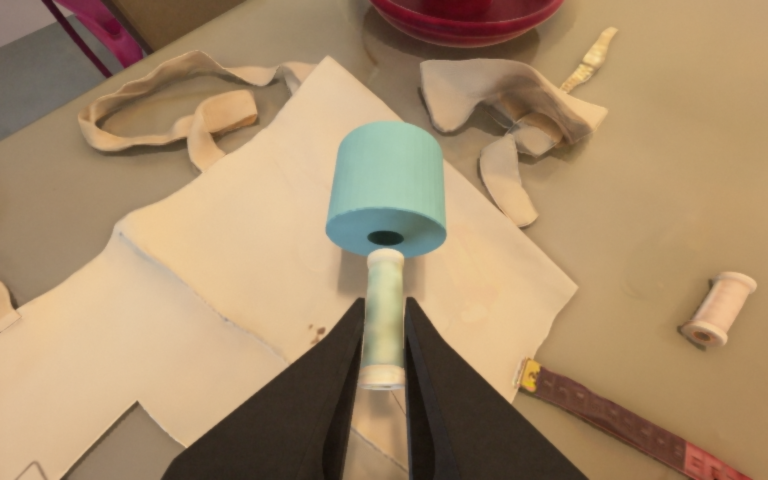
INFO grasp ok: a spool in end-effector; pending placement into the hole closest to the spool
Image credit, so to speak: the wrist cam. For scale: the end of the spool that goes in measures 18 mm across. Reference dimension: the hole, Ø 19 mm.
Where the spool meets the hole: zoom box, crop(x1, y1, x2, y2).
crop(270, 140, 510, 380)
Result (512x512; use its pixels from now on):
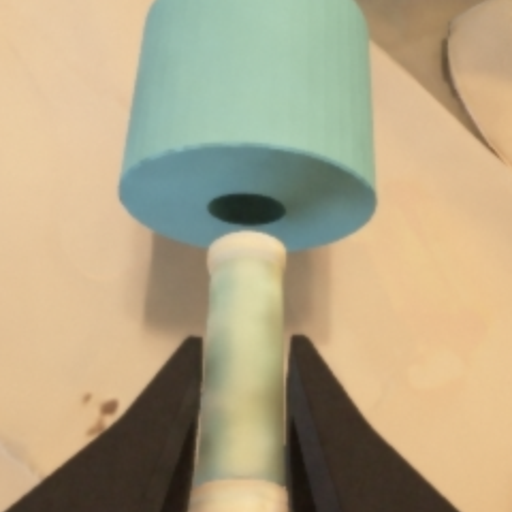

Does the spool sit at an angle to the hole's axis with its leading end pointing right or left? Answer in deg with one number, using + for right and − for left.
-1

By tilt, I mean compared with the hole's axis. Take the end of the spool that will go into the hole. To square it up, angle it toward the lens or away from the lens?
Toward the lens

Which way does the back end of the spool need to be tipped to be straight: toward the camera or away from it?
The back end needs to be tipped away from the camera.

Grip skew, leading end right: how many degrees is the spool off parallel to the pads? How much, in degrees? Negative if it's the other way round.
-2

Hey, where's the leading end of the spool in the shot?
(246, 250)

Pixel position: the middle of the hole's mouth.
(246, 210)

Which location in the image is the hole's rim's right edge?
(286, 212)

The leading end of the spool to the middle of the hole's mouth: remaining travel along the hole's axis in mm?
10.3 mm

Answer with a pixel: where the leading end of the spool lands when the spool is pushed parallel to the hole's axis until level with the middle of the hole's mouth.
(249, 209)

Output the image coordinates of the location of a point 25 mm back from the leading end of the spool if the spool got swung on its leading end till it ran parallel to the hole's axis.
(241, 359)
